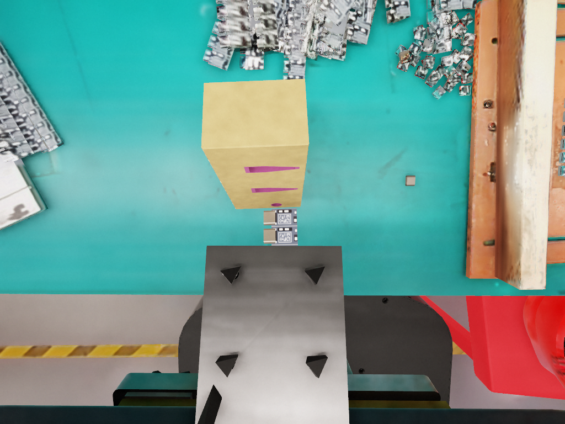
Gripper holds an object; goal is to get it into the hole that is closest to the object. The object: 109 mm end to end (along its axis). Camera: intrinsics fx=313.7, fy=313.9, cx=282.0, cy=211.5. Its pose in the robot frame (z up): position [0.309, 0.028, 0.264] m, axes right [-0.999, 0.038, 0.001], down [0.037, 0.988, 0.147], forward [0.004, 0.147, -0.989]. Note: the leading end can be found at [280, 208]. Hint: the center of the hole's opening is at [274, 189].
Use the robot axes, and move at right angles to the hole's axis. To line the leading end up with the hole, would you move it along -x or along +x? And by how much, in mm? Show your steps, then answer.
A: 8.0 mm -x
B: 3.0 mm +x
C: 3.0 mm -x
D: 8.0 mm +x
Move right ≈ -3.0 mm, along [-1.00, 0.01, -0.02]
Move to the far side ≈ -1.7 mm, along [0.02, 0.41, -0.91]
x: -3.0 × -1.0 + -1.7 × 0.02 = 3.0 mm
Final answer: B

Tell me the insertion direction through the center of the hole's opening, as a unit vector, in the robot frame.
[0.00, -0.91, -0.41]

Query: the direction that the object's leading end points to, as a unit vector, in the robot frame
[0.00, -0.91, -0.42]

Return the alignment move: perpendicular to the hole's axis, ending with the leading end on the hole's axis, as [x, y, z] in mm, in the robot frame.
[2.9, -0.7, 1.6]

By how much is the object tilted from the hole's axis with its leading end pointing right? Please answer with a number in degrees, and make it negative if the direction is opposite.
0

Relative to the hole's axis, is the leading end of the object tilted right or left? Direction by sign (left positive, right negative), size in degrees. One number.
0

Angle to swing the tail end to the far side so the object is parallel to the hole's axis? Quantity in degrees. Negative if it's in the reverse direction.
0

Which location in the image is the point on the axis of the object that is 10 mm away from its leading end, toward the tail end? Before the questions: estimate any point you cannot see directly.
[280, 225]

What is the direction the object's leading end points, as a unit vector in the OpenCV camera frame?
[-0.03, -0.96, 0.28]

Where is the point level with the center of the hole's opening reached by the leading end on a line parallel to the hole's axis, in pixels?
[279, 190]
